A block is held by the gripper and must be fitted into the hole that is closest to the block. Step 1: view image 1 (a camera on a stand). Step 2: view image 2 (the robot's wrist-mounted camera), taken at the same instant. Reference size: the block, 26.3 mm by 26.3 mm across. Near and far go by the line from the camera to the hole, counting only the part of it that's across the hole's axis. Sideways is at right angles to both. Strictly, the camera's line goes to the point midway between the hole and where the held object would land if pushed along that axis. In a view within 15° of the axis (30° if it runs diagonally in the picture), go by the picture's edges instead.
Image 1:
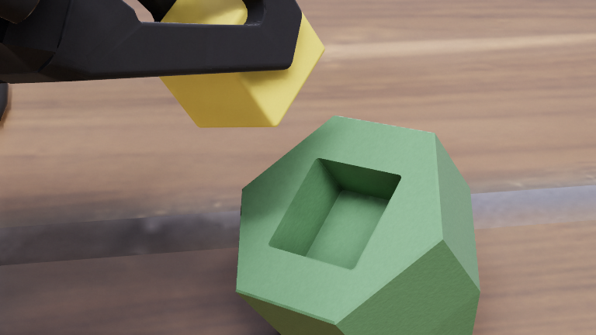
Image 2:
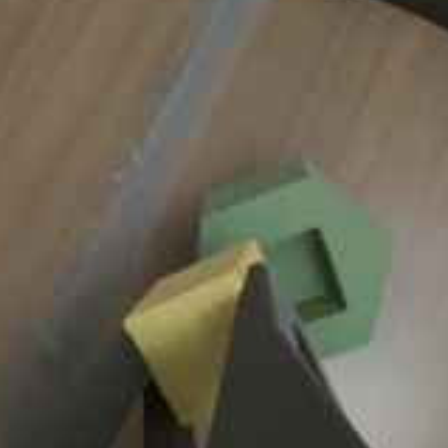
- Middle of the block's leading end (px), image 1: (262, 89)
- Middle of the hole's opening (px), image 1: (333, 211)
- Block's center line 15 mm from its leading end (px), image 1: (230, 44)
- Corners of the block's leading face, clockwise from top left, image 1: (248, 54), (327, 48), (278, 129), (197, 129)
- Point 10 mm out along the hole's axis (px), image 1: (316, 189)
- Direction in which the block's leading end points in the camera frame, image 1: [0.48, 0.66, 0.58]
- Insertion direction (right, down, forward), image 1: [0.45, 0.55, 0.70]
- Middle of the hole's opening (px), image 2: (288, 284)
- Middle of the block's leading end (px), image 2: (229, 307)
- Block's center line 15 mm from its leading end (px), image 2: (217, 331)
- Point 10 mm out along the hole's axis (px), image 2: (291, 299)
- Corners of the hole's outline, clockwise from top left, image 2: (226, 259), (318, 225), (349, 309), (261, 339)
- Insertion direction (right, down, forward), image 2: [0.02, -0.39, 0.92]
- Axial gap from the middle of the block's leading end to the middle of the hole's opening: 31.2 mm
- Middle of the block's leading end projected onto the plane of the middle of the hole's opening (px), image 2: (232, 260)
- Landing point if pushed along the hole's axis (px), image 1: (319, 161)
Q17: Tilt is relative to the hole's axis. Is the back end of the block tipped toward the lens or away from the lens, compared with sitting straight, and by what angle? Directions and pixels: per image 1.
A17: Away from the lens, 9°
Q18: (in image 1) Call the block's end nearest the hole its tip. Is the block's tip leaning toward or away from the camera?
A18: It's leaning toward the camera.
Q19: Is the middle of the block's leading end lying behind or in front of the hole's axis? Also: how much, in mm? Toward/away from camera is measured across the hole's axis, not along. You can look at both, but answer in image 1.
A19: Behind, 17.2 mm
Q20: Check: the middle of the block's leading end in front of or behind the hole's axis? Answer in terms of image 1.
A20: Behind
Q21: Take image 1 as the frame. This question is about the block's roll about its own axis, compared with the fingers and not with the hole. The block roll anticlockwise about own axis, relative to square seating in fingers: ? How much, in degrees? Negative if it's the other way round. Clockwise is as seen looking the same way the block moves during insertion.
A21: 1
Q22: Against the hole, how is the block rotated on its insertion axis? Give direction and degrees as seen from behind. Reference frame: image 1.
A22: Anticlockwise 6°
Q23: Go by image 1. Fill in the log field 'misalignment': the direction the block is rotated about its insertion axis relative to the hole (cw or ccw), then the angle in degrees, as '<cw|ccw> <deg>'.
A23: ccw 6
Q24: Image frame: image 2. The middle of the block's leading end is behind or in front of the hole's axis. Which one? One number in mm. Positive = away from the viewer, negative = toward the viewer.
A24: -8.6
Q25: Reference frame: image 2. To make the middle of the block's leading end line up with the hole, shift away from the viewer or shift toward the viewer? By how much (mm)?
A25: Away, 8.6 mm
